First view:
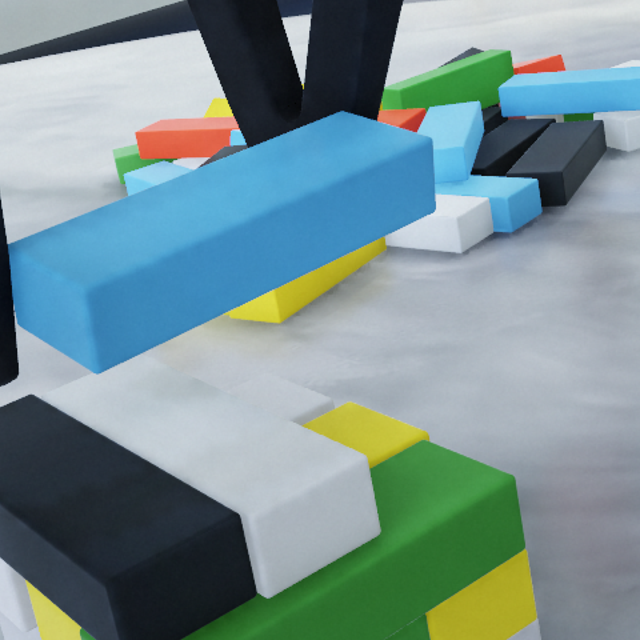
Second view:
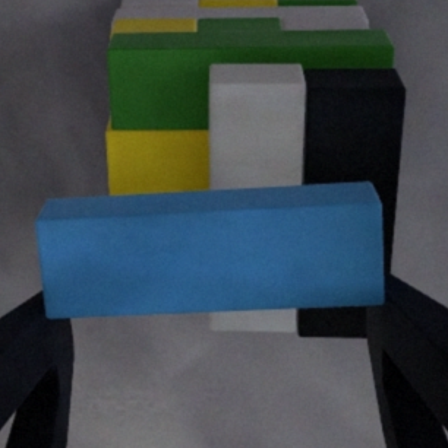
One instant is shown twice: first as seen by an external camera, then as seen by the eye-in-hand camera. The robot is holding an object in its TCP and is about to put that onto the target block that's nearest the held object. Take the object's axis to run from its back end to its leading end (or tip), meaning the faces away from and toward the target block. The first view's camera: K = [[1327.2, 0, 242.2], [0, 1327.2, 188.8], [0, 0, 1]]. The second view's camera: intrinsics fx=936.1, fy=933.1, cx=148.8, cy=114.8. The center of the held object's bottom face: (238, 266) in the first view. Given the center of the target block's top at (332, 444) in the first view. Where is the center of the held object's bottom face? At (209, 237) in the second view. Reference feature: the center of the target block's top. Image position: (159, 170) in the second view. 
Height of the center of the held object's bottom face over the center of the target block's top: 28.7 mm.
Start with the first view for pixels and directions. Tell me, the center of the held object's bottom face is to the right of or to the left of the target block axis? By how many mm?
7 mm left

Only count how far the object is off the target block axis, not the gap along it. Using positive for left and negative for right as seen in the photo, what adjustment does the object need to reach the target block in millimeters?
-7 mm

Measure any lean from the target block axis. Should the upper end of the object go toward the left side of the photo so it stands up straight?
Yes

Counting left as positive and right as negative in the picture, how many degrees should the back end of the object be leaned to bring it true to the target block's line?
4.8°

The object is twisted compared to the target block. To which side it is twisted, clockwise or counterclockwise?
Counterclockwise

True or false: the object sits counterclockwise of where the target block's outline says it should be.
True.

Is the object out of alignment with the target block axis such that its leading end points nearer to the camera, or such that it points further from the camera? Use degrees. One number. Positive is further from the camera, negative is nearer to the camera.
7.6

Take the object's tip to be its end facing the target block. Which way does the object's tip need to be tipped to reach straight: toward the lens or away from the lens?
Toward the lens, by 7.6°.

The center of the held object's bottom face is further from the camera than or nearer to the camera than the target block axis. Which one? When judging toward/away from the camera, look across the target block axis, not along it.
nearer

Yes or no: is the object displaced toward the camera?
Yes
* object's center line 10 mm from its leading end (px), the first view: (229, 189)
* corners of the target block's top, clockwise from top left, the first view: (233, 457), (349, 398), (432, 430), (312, 496)
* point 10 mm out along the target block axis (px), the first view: (318, 373)
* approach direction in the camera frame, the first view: [0.19, 0.94, 0.27]
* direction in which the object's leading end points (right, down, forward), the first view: [0.10, 0.91, 0.39]
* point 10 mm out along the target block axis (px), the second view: (155, 195)
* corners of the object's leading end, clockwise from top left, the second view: (45, 198), (371, 180), (374, 277), (56, 291)
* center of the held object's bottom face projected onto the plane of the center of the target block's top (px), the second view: (211, 158)
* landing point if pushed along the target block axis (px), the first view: (282, 482)

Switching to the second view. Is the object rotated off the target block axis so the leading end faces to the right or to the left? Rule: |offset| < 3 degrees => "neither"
neither
